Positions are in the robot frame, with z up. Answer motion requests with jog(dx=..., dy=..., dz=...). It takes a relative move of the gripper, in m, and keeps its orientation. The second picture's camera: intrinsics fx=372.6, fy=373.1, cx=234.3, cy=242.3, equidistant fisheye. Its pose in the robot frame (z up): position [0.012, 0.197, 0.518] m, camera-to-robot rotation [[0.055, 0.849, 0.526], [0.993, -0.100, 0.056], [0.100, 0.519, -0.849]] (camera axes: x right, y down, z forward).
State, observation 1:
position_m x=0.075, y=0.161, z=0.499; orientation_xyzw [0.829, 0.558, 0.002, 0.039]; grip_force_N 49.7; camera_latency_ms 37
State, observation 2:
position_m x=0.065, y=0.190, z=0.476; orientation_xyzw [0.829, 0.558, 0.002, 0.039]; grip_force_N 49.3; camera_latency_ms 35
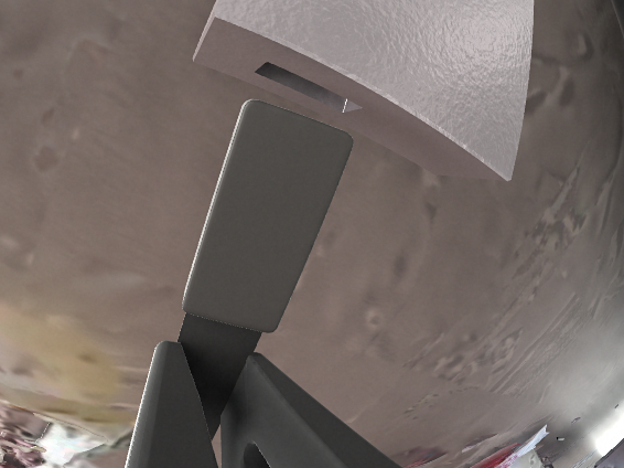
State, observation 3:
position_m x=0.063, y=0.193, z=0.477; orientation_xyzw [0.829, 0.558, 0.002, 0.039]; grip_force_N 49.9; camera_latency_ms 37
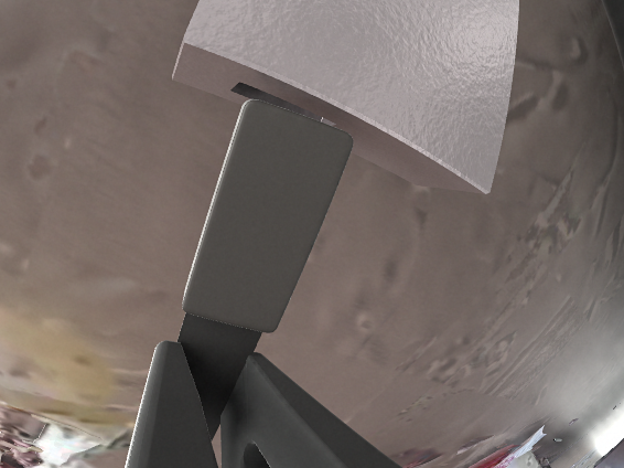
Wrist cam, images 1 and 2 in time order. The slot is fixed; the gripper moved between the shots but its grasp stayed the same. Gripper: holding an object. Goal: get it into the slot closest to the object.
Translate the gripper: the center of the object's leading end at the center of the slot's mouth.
jog(dx=0.000, dy=0.000, dz=-0.008)
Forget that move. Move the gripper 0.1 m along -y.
jog(dx=0.000, dy=-0.100, dz=0.000)
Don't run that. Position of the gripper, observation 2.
x=0.065, y=0.190, z=0.476
